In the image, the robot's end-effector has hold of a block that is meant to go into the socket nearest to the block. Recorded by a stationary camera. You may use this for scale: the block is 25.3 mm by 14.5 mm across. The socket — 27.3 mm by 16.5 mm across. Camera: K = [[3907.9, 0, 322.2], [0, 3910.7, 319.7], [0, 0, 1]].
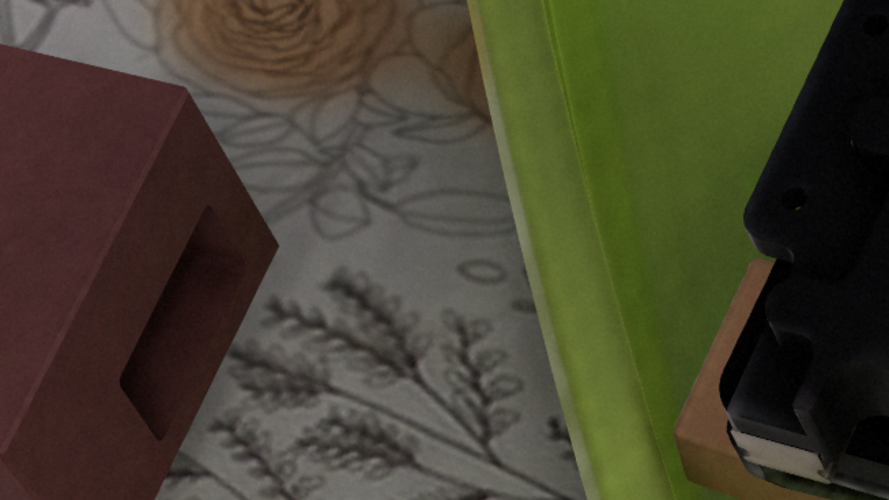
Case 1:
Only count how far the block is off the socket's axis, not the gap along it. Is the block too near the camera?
No
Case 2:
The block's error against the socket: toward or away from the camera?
Away
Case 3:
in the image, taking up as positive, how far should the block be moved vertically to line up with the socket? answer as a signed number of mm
-11.2 mm
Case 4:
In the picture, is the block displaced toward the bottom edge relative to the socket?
No
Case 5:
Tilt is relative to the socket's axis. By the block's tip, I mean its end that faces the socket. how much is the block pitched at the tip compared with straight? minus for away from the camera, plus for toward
+5°
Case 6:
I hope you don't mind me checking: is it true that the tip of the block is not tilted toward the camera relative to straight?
No
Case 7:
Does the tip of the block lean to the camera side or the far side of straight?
It leans to the camera side, by 5°.
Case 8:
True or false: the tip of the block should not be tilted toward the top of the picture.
True
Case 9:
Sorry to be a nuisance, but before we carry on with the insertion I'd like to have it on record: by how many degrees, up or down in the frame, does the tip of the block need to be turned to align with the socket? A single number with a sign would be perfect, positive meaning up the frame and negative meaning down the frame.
-4°
